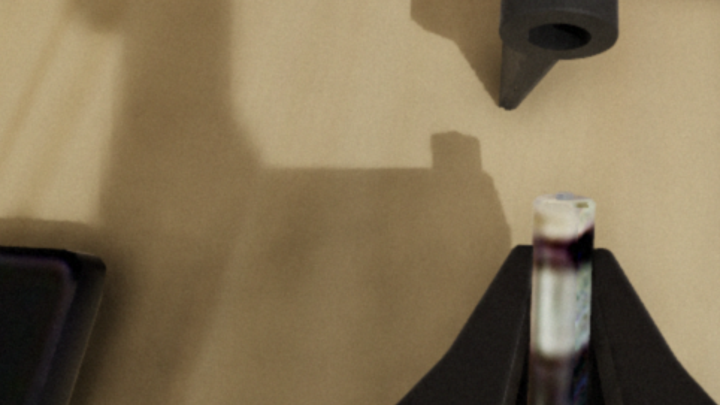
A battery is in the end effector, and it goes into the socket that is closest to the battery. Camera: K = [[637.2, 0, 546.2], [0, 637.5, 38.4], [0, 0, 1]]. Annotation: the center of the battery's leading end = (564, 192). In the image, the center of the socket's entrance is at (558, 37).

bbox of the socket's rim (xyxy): [526, 23, 591, 50]
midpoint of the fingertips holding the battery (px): (561, 275)
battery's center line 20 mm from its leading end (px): (560, 316)
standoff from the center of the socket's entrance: 28.5 mm
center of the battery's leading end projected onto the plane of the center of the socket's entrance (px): (567, 36)
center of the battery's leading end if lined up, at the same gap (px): (555, 193)
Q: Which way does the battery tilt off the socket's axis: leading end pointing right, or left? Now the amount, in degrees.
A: 1 degree right
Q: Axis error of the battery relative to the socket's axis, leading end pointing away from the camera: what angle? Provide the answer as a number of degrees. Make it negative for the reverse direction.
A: -20
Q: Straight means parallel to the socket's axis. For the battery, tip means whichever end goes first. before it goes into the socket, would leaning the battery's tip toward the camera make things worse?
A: yes
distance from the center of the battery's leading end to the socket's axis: 1.6 mm
